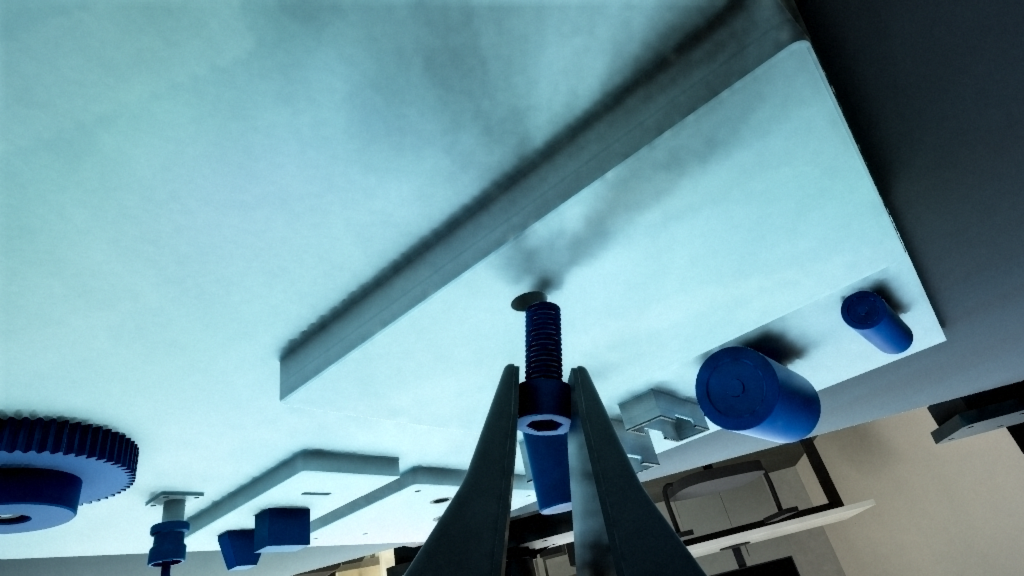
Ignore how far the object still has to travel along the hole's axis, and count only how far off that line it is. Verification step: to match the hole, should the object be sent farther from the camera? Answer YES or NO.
YES
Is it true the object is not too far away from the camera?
Yes
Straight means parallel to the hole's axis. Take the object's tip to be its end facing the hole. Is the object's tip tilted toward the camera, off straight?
No.
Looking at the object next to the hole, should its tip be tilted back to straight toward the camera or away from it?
Its tip should be tilted back toward the camera.
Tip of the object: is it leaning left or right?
Right.
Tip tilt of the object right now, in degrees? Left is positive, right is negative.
-13°
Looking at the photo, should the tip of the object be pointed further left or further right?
It should be pointed further left.
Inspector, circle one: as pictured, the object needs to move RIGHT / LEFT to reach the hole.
Left
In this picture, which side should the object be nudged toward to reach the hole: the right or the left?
It should be nudged toward the left.
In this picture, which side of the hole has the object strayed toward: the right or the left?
It has strayed toward the right.
